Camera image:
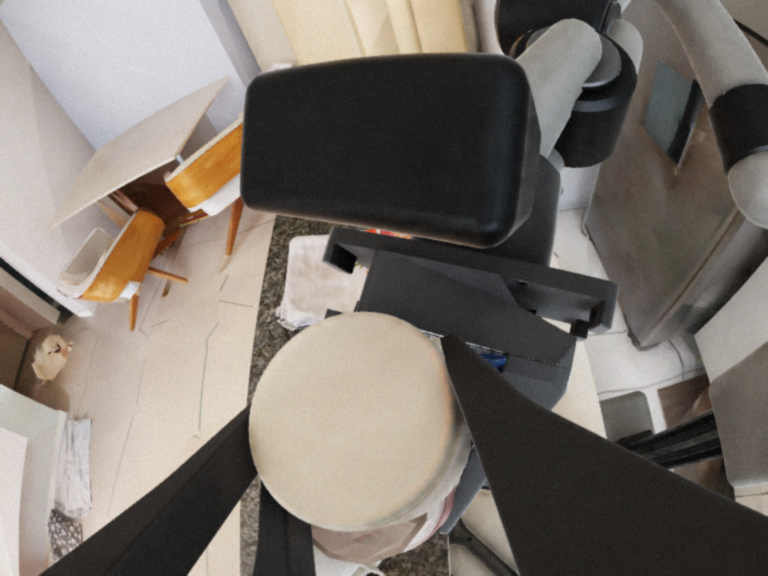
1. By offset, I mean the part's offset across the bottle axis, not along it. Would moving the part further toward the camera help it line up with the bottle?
No
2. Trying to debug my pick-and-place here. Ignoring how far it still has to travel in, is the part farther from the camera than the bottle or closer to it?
Closer
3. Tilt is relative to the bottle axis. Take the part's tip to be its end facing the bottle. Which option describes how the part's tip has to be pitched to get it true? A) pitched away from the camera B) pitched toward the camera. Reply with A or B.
A
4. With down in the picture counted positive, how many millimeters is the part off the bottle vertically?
-14.6 mm
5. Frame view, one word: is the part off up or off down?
up
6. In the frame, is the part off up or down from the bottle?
up
